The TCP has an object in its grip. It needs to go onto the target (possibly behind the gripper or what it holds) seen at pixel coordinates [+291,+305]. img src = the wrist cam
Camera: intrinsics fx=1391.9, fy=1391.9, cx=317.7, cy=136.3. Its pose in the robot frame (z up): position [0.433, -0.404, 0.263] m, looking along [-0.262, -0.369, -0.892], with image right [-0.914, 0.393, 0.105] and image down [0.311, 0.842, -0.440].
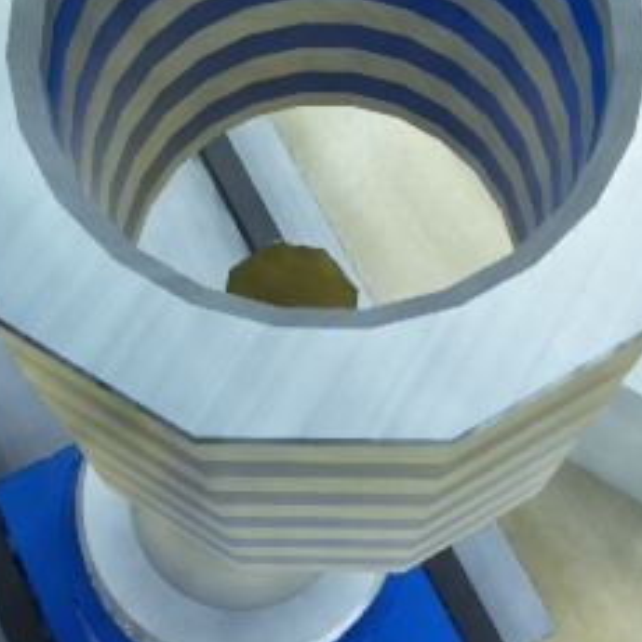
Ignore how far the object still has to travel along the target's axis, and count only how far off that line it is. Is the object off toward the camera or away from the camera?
away from the camera

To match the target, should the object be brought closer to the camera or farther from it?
Closer

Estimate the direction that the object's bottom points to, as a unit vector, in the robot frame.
[-0.11, 0.02, -0.99]

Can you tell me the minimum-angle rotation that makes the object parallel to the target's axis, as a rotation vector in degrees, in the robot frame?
[-1, -6, 0]

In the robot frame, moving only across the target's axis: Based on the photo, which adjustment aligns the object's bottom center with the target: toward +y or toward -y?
-y

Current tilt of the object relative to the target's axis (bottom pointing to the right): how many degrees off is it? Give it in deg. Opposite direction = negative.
6

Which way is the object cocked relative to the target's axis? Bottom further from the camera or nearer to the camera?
further

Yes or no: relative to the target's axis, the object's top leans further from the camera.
no

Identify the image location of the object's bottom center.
[324, 284]

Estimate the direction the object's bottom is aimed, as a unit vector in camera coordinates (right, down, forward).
[0.00, 0.42, 0.91]

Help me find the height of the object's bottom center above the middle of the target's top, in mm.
4.5 mm

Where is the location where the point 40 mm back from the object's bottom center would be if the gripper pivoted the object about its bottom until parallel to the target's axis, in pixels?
[401, 44]

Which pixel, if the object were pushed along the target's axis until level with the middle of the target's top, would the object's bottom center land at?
[319, 302]

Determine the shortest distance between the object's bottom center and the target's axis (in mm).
2.5 mm
